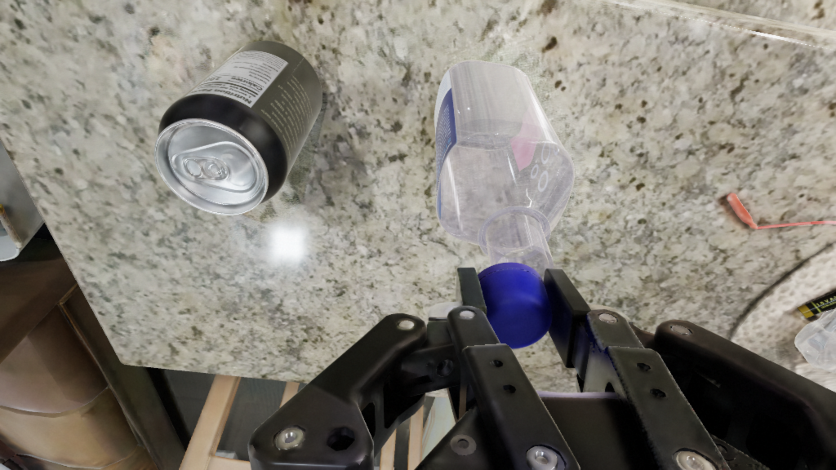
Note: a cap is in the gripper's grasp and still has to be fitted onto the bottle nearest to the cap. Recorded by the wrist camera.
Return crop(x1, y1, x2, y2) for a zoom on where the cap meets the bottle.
crop(420, 150, 610, 340)
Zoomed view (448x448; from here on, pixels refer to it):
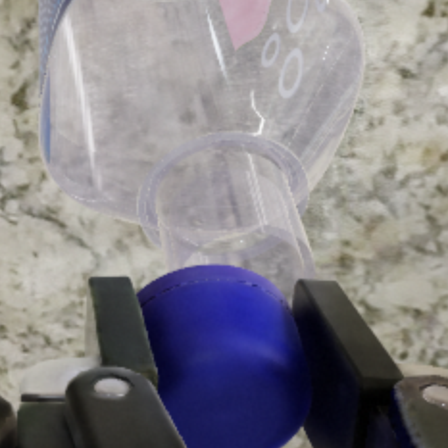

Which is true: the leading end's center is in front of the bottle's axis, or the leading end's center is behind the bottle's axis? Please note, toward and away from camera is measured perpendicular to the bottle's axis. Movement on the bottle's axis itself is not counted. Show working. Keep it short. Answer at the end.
Leading end at (203, 331), bottle at (241, 278)
Gap along the axis ≈ 5.2 mm
Pushed straight on, it lands at (199, 310)
Its miss has a component of 23.5 px away from the viewer
Scale that way ≈ 3.96 px/mm
Offset = 23.5 / 3.96 = 5.9 mm
Final answer: Behind

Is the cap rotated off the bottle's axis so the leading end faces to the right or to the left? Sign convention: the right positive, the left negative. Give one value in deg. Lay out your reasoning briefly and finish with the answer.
Leading end at (203, 331)
20 mm back along its center line: (223, 416)
If it were straight, that would be at (221, 424)
The difference has a component of 3.4 px to the right
At about 6.38 px/mm, that's 3.4 / 6.38 = 0.5 mm
Its back end leans asin(0.5 / 20) = 1° that way, so its leading end points to the left
Final answer: -1

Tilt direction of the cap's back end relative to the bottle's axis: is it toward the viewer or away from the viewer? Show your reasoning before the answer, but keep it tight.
Leading end at (203, 331)
20 mm back along its center line: (223, 416)
If it were straight, that would be at (221, 424)
The difference has a component of 6.7 px toward the viewer
At about 3.93 px/mm, that's 6.7 / 3.93 = 1.7 mm
Its back end leans asin(1.7 / 20) = 5° that way, so its leading end points away from the viewer
Final answer: Toward

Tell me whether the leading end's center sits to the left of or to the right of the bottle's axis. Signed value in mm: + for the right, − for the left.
-8.2
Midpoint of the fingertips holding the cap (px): (204, 328)
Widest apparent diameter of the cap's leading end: 177 px
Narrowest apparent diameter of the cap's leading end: 129 px
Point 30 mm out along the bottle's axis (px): (275, 417)
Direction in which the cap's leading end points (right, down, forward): [0.02, -0.56, 0.83]
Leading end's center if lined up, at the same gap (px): (246, 299)
